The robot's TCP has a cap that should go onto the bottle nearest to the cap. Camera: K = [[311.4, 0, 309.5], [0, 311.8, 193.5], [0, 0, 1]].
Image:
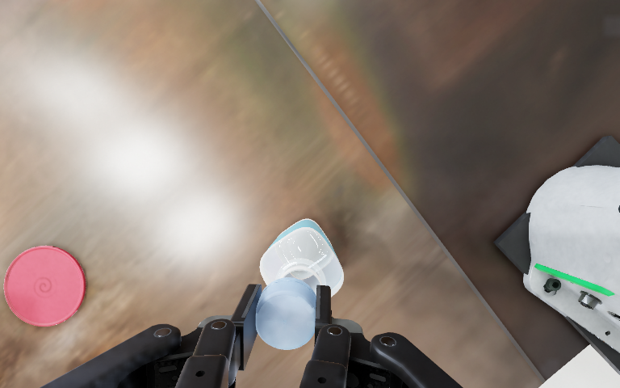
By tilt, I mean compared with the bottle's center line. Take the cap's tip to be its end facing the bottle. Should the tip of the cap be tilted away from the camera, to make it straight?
Yes

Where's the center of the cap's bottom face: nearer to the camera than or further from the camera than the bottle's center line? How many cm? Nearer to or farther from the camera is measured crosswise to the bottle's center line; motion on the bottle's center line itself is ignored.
Further, 0.23 cm
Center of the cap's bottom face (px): x=288, y=305
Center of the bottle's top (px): x=299, y=292
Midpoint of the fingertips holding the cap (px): x=288, y=302
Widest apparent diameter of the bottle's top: 47 px
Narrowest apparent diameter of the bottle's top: 46 px
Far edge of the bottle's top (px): x=296, y=315
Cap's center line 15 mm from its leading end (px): x=285, y=321
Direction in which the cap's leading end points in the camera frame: [0.03, -0.15, 0.99]
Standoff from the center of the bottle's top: 1.69 cm
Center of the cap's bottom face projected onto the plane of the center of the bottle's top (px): x=290, y=294
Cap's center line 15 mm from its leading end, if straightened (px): x=286, y=316
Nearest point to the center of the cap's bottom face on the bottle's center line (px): x=298, y=302
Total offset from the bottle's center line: 0.54 cm
